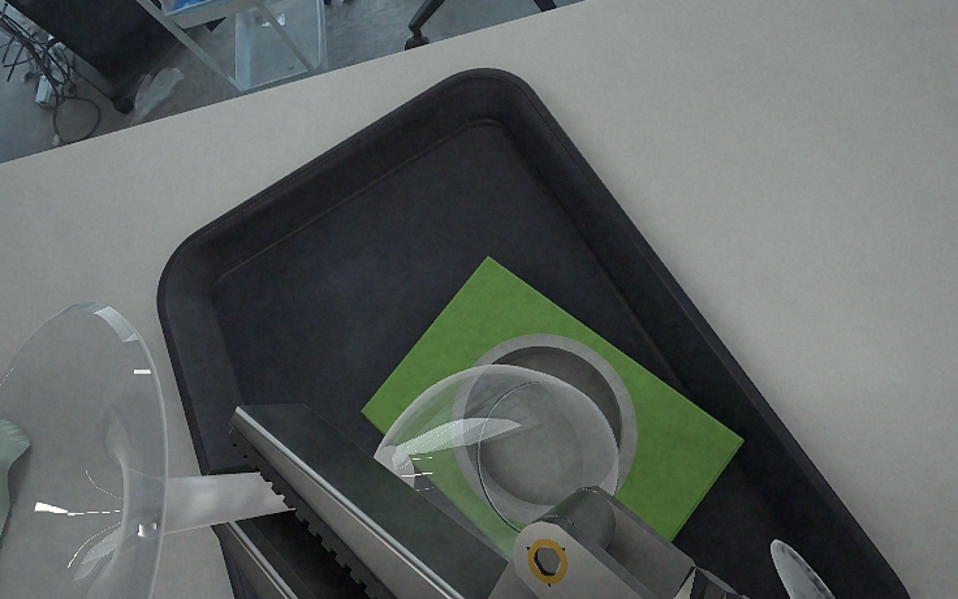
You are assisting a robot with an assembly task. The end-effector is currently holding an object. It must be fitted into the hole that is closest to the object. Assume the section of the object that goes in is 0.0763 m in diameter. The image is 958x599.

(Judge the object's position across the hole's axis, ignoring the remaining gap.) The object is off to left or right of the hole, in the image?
Right
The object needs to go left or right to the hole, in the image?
Left
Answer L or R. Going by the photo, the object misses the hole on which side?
R
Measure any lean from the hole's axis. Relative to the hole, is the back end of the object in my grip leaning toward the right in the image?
No
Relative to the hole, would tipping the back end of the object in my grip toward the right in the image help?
Yes
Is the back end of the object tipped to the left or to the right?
left
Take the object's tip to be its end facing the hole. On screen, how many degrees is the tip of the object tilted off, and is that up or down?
2°, up
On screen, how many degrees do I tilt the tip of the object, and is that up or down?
2°, down
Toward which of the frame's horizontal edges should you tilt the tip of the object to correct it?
Toward the bottom edge
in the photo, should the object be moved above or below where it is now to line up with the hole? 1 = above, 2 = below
1
